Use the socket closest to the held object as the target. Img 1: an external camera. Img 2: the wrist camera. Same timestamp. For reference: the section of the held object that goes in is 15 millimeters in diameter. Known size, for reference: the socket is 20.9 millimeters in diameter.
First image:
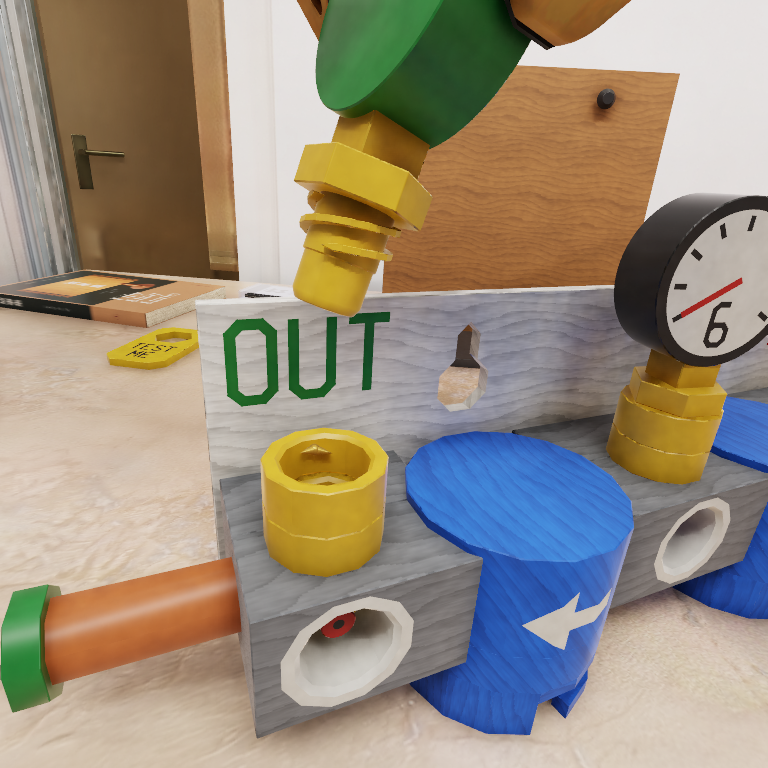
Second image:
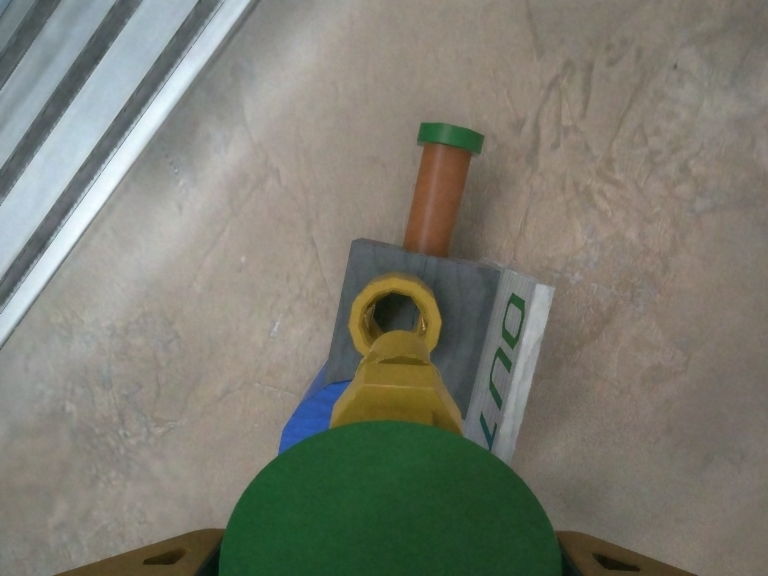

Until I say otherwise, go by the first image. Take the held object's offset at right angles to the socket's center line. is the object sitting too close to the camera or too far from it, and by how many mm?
too far from the camera, 2.1 mm
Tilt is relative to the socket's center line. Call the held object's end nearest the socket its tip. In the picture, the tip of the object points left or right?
left
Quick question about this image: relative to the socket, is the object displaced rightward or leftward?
It's displaced leftward.
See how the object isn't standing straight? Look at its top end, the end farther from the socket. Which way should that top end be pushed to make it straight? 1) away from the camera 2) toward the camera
2
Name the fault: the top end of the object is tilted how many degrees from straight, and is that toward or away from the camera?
10 degrees away from the camera
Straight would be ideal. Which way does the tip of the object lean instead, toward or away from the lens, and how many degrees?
Toward the lens, 10°
